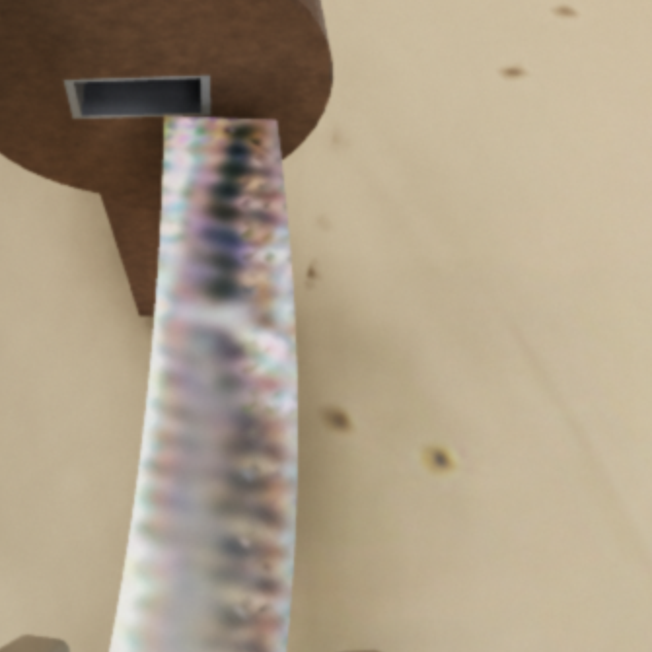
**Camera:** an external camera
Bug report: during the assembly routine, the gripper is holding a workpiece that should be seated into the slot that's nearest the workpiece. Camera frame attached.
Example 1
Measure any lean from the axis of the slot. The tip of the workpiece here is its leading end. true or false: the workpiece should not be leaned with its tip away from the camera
true
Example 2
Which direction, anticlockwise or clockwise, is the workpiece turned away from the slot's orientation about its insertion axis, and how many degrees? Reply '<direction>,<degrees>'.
anticlockwise,2
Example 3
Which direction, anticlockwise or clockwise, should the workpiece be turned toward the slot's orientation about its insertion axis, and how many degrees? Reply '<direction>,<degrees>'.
clockwise,2
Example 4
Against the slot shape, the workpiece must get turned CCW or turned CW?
CW
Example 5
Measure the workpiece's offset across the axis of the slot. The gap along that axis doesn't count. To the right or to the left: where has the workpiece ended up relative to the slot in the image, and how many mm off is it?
To the right, 8.9 mm
